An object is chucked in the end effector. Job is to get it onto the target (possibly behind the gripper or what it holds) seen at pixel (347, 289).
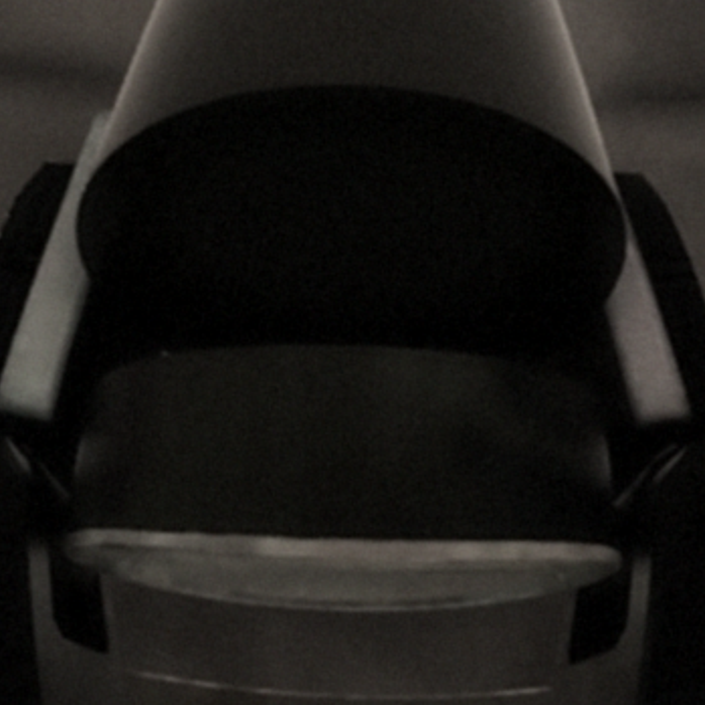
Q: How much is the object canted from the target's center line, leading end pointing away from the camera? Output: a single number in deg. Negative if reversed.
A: -4

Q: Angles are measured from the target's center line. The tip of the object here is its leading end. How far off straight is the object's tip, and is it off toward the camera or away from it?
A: 4°, toward the camera

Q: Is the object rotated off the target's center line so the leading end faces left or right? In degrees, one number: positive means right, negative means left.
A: -1

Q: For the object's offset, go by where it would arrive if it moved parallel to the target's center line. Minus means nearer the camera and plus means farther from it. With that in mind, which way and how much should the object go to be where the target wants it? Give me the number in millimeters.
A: -12.7 mm

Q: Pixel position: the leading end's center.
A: [343, 442]

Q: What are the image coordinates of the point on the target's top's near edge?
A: [356, 82]

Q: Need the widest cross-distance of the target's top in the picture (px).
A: 546

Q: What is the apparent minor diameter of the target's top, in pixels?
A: 310

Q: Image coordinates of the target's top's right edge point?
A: [616, 287]

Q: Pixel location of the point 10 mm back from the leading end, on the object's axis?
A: [339, 558]

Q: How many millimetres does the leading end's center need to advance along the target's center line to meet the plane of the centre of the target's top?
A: 7.4 mm

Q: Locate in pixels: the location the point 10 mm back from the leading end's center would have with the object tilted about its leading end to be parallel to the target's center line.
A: [337, 556]

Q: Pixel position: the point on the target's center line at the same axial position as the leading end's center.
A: [343, 376]

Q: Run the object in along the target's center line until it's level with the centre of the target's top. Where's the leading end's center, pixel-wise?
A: [346, 366]
